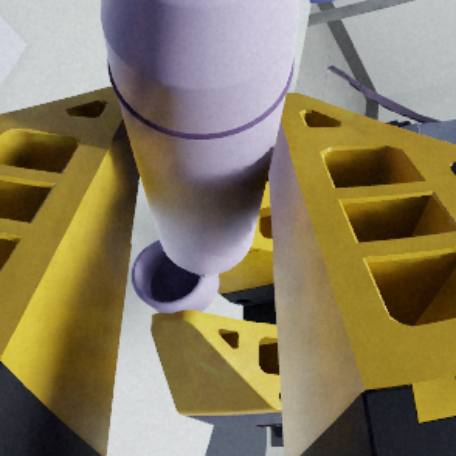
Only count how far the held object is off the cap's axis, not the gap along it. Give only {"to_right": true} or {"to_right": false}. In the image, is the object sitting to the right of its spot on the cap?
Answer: {"to_right": true}
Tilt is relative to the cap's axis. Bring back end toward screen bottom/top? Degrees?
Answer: Toward screen top, 7°
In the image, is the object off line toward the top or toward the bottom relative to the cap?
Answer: Toward the top
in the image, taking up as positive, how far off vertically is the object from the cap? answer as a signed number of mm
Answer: +4 mm
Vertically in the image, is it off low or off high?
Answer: High
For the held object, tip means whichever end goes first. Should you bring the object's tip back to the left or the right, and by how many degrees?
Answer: The right, 16°
